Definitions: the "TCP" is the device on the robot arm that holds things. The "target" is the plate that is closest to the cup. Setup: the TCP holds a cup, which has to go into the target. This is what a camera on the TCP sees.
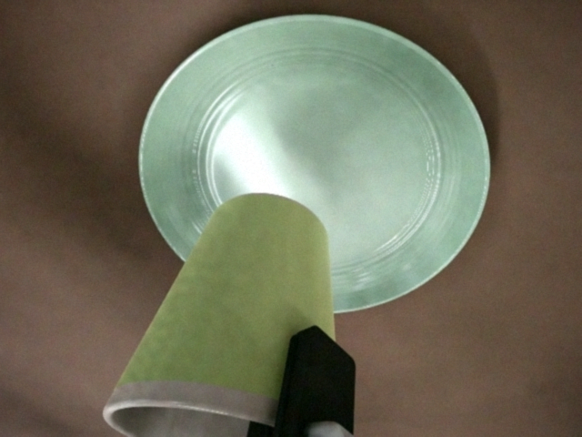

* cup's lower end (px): (269, 233)
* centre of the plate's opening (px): (306, 205)
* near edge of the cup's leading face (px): (273, 191)
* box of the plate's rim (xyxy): [143, 23, 484, 312]
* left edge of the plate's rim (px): (143, 180)
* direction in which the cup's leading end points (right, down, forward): [0.13, -0.73, 0.67]
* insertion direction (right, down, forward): [0.09, -0.61, 0.79]
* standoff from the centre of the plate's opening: 41.3 mm
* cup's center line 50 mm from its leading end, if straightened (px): (251, 317)
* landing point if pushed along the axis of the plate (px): (279, 187)
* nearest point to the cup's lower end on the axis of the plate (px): (302, 253)
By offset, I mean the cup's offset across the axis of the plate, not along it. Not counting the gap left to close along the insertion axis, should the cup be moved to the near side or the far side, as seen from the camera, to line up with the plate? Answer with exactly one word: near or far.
far
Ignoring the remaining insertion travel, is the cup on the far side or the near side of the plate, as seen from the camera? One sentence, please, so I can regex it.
It is on the near side.
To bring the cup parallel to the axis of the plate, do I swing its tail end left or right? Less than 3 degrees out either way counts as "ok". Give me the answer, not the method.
ok
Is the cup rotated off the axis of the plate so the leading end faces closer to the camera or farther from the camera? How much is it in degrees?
closer, 10 degrees
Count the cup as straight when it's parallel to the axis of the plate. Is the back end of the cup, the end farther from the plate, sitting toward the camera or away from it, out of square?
Away from it
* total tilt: 10 degrees
